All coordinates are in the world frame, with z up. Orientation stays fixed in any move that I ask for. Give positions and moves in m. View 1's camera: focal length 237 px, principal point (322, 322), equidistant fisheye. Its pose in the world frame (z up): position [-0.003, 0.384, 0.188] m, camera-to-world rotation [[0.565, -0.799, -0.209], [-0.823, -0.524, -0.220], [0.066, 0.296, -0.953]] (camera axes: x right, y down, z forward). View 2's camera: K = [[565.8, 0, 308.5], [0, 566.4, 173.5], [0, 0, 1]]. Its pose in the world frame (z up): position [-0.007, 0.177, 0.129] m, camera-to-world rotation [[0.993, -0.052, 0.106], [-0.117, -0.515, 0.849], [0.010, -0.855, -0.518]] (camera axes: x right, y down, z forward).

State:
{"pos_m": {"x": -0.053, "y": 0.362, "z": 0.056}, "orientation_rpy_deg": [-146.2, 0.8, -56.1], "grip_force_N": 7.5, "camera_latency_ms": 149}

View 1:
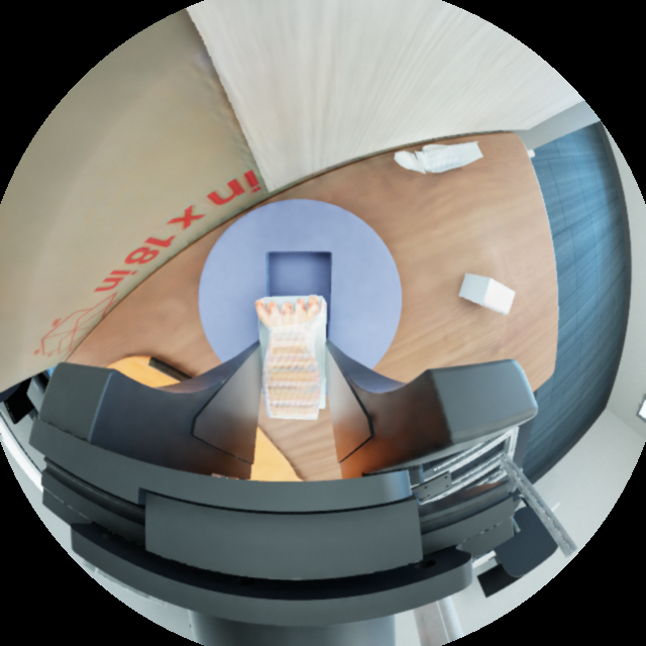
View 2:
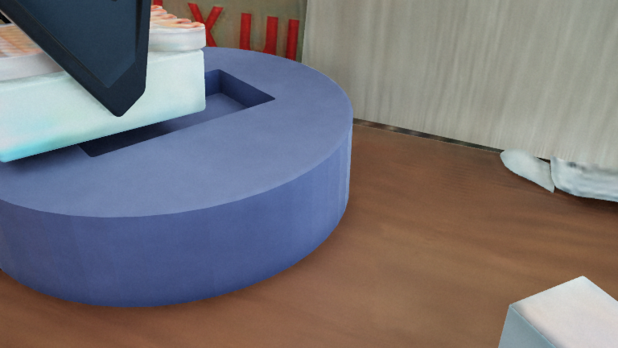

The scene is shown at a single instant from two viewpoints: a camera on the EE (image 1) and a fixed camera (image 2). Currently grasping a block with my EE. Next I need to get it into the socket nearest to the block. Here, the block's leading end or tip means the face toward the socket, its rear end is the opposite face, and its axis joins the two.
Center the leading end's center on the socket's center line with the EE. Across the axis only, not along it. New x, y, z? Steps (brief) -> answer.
Now at {"x": -0.053, "y": 0.362, "z": 0.056}
Move by {"x": 0.023, "y": 0.012, "z": 0.000}
x: -0.053 + 0.023 = -0.030
y: 0.362 + 0.012 = 0.374
z: 0.056 + 0.000 = 0.056
=> {"x": -0.030, "y": 0.374, "z": 0.056}
